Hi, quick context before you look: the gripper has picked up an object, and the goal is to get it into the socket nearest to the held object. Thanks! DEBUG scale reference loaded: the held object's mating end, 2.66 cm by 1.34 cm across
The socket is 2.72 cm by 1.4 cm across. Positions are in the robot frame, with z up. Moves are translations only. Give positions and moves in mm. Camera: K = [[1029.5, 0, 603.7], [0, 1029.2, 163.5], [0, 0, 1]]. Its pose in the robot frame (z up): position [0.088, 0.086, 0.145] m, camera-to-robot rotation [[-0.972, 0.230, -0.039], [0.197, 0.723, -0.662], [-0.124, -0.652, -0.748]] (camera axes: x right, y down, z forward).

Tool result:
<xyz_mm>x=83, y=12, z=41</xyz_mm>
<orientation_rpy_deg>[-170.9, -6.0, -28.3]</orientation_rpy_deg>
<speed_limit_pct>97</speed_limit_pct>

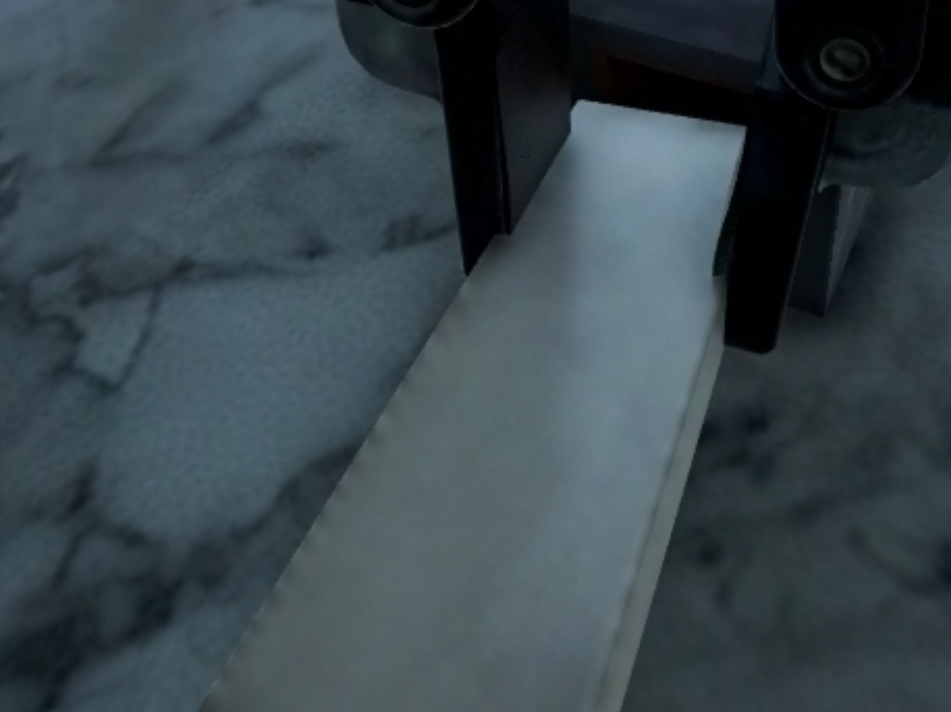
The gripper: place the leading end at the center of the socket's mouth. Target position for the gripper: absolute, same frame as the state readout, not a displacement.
x=78, y=4, z=39

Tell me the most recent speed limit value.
97%
